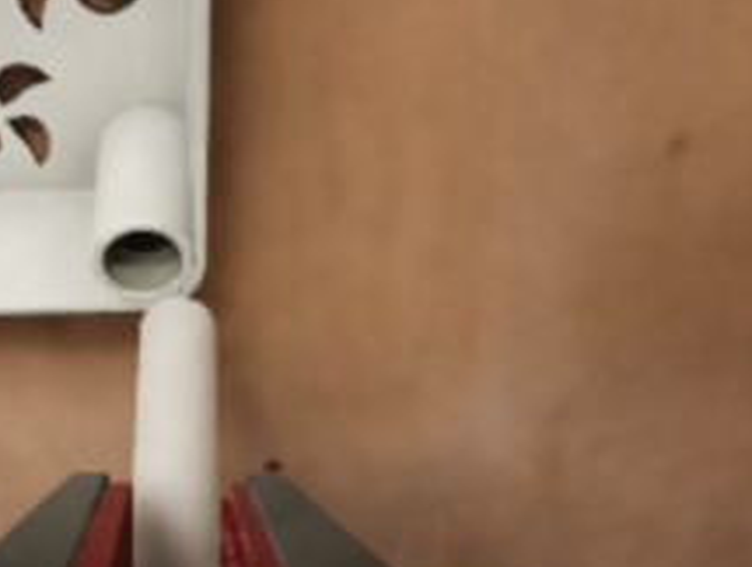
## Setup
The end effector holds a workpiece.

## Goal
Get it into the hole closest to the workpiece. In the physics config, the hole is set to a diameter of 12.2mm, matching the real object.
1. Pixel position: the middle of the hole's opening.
(142, 264)
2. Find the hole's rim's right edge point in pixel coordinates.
(182, 264)
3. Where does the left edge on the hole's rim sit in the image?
(102, 264)
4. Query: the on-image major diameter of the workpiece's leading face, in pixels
74
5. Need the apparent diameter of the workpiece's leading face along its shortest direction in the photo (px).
61
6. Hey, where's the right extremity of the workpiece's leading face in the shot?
(214, 328)
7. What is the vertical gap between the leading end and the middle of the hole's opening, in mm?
3.7
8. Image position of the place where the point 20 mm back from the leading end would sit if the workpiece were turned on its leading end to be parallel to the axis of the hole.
(176, 429)
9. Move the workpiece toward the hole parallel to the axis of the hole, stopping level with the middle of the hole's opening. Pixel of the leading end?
(177, 310)
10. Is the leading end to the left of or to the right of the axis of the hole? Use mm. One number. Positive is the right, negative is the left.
5.8
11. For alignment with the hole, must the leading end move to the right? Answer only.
no
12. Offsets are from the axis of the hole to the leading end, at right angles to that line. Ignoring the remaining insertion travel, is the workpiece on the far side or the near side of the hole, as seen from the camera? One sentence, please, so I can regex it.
It is on the far side.
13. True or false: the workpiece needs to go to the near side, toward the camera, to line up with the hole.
True
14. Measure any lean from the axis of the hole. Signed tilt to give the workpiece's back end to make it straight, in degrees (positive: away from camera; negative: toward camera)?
+9°
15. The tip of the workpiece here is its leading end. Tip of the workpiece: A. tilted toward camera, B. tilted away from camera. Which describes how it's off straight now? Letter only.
B
